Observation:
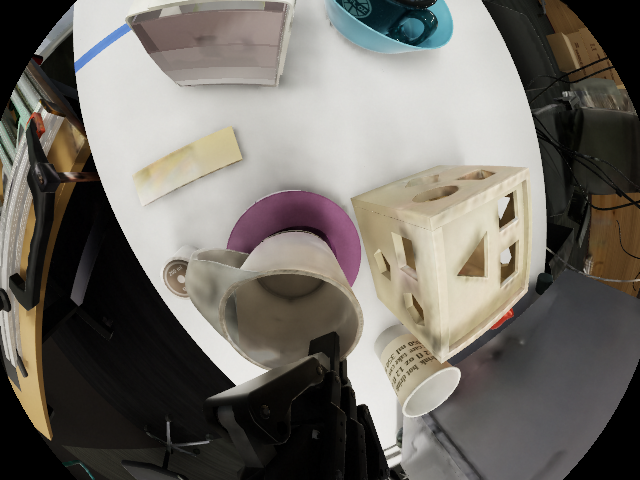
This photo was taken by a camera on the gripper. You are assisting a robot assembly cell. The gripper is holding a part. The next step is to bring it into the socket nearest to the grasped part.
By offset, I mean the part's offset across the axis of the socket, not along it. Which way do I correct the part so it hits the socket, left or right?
right
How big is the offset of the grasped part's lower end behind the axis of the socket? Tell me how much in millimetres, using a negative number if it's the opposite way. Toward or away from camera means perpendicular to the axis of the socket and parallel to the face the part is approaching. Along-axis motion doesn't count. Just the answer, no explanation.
-2.0
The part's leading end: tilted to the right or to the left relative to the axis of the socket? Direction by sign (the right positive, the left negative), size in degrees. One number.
6
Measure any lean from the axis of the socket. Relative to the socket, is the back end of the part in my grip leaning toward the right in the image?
No
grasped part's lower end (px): (291, 266)
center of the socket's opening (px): (296, 261)
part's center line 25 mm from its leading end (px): (291, 275)
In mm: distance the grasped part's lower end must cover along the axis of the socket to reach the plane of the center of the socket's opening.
Can't tell exactly from this far: about 0 to 18 mm. A closer look would settle it.
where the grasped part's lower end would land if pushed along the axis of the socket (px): (290, 262)
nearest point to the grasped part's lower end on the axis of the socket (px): (297, 265)
